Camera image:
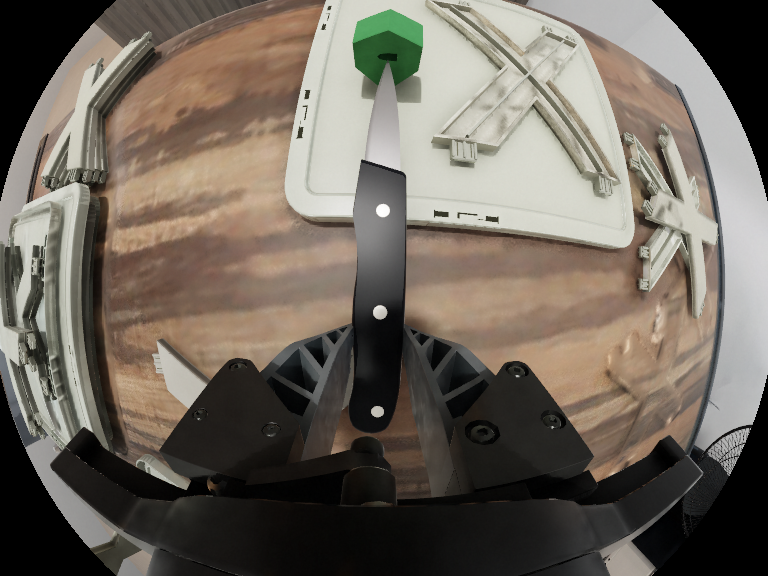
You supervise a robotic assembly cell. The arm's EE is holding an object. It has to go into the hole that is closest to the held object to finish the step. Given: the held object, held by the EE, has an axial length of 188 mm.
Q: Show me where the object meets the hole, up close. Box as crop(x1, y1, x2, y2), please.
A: crop(340, 20, 440, 120)
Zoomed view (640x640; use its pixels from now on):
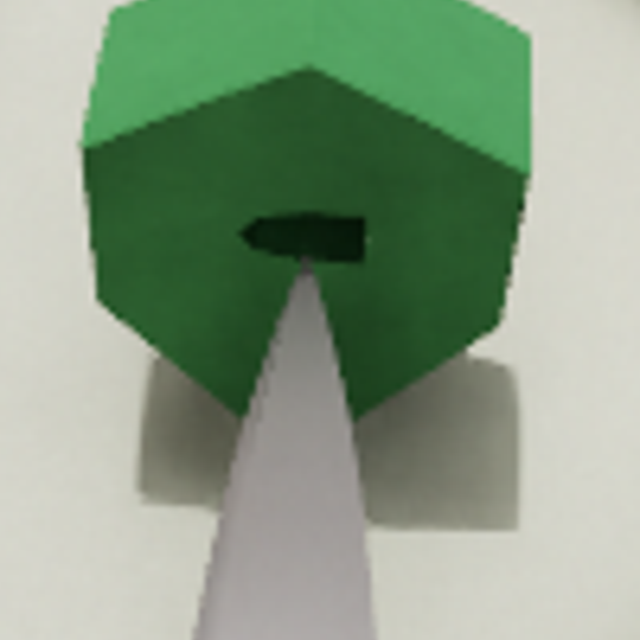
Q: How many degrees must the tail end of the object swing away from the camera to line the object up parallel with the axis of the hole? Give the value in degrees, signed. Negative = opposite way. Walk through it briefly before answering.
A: Leading end at x=306, y=259
30 mm back along its center line: x=288, y=512
If it were straight, that would be at x=281, y=512
The difference has a component of 0.7 px toward the camera
At about 7.39 px/mm, that's 0.7 / 7.39 = 0.1 mm
Its tail end leans asin(0.1 / 30) = 0° that way
=> 0
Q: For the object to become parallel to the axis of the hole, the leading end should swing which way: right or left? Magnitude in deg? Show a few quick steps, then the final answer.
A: Leading end at x=306, y=259
30 mm back along its center line: x=288, y=512
If it were straight, that would be at x=281, y=512
The difference has a component of 7.0 px right
At about 13.15 px/mm, that's 7.0 / 13.15 = 0.5 mm
Its tail end leans asin(0.5 / 30) = 1° that way, so its leading end points left
=> right, 1°
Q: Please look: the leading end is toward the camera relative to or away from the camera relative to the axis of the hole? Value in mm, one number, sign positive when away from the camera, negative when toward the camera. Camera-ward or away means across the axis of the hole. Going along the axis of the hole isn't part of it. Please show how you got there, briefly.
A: Leading end at x=306, y=259, hole at x=301, y=236
Gap along the axis ≈ 0.4 mm
Pushed straight in, it lands at x=306, y=255
Its miss has a component of 18.6 px away from the camera
Scale that way ≈ 7.72 px/mm
Offset = 18.6 / 7.72 = 2.4 mm
=> 2.4
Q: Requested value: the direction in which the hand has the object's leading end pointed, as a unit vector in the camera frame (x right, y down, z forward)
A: [0.05, -1.00, -0.04]
